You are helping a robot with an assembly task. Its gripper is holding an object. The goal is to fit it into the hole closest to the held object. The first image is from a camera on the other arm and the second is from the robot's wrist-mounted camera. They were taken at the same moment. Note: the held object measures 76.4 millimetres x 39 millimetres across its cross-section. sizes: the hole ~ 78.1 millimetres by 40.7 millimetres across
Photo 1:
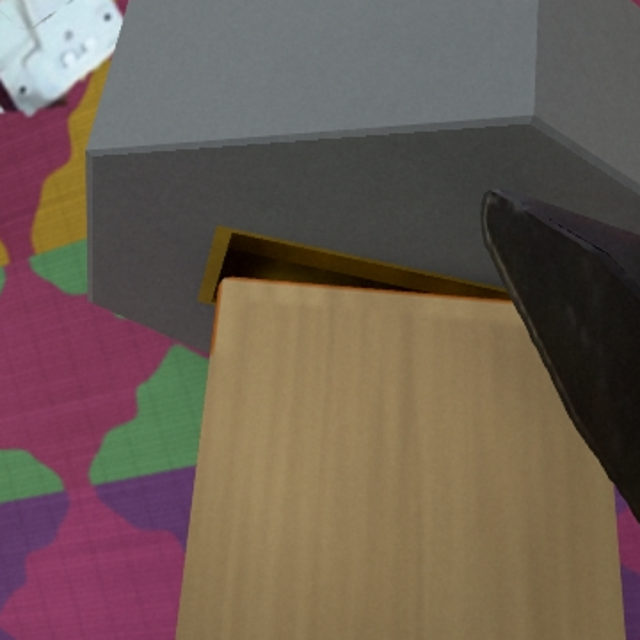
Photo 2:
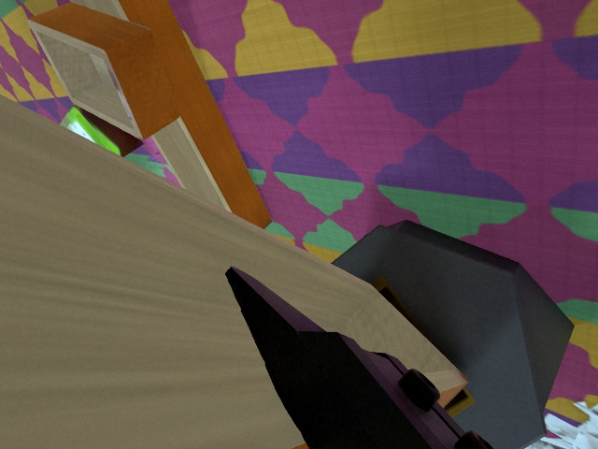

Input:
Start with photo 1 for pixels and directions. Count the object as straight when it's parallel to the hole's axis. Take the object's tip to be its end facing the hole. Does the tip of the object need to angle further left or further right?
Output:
Further right
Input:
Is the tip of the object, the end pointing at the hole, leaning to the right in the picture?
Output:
No
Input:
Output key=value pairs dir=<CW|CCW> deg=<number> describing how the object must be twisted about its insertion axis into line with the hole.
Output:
dir=CW deg=10
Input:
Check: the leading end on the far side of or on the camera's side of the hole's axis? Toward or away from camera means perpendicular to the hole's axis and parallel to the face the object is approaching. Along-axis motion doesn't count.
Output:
Far side
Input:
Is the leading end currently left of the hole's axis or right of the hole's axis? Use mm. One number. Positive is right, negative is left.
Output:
+1.3
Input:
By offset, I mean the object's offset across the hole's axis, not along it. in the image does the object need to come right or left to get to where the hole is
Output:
left
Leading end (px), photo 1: [394, 325]
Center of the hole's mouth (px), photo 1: [390, 307]
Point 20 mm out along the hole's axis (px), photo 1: [381, 392]
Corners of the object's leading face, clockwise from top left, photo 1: [221, 275], [598, 307], [554, 371], [231, 339]
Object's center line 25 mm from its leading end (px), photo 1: [391, 435]
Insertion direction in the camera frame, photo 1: [0.22, -0.86, 0.47]
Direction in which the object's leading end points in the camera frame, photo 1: [0.15, -0.86, 0.48]
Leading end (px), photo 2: [393, 352]
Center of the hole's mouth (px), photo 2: [395, 355]
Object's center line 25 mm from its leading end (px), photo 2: [380, 351]
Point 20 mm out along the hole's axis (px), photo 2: [387, 356]
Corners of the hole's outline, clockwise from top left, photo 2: [333, 319], [383, 281], [469, 397], [408, 437]
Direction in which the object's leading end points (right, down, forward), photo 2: [0.47, 0.29, 0.84]
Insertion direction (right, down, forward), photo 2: [0.43, 0.24, 0.87]
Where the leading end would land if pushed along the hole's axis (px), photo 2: [394, 352]
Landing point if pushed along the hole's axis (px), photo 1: [396, 310]
